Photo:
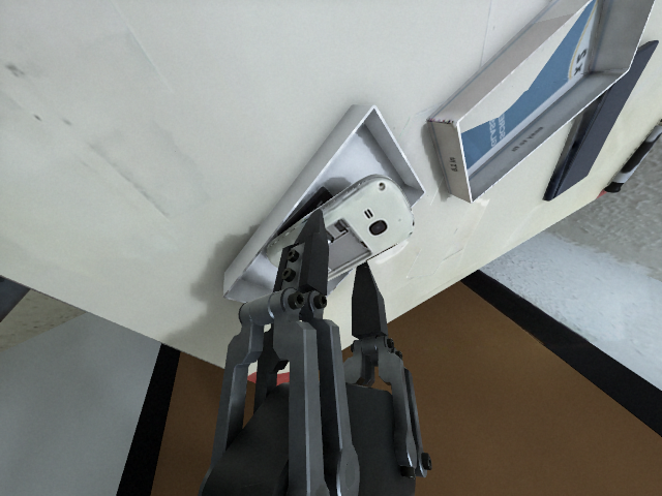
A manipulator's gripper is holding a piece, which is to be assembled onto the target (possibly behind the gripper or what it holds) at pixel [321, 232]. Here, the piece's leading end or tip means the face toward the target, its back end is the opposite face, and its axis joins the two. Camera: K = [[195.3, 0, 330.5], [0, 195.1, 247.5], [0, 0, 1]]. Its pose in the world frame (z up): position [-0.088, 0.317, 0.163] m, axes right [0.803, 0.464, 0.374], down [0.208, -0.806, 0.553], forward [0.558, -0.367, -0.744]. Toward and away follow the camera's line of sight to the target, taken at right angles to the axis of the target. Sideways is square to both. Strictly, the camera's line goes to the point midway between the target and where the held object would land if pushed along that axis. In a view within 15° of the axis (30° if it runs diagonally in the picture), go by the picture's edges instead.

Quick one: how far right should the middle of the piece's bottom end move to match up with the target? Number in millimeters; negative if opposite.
-10.0

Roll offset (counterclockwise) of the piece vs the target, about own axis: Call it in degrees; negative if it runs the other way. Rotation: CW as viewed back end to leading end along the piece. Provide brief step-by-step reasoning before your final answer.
Across its leading end, its midline runs from [288, 265] to [400, 194]
Matched to the target, that would run from [288, 265] to [400, 194]
So it's rolled about 0°
Answer: 0

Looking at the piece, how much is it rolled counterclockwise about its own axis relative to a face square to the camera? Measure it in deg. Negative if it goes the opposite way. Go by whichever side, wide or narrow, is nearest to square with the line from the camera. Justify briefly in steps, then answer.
Across its leading end, its midline runs from [288, 265] to [400, 194]
Square to the camera, that would run from [274, 250] to [405, 215]
So it's rolled about 22° counterclockwise
Answer: 22

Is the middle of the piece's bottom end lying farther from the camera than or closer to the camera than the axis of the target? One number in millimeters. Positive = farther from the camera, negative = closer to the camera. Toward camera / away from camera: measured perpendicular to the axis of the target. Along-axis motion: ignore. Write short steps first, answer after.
Leading end at [338, 233], target at [321, 232]
Gap along the axis ≈ 18.1 mm
Pushed straight on, it lands at [329, 222]
Its miss has a component of 2.5 px closer to the camera
Scale that way ≈ 0.98 px/mm
Offset = 2.5 / 0.98 = 2.6 mm
Answer: -2.6

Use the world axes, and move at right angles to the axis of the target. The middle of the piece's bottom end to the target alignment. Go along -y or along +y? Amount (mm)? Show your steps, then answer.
Move right ≈ -10.0 mm, along [0.50, 0.87, 0.00]
Move farther from the camera ≈ 2.6 mm, along [0.87, -0.50, 0.00]
y: -10.0 × 0.87 + 2.6 × -0.5 = -10.0 mm
Answer: 10.0 mm -y

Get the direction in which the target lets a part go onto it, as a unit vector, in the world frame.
[0.00, 0.00, -1.00]

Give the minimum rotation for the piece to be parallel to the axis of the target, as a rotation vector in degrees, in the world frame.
[-13, 8, 0]

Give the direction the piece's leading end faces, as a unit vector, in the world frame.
[0.14, 0.23, -0.96]
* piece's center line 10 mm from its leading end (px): [340, 242]
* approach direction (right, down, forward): [-0.37, -0.55, 0.74]
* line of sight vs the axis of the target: 36°
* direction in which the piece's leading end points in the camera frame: [-0.14, -0.69, 0.71]
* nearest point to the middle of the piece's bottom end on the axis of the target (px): [329, 243]
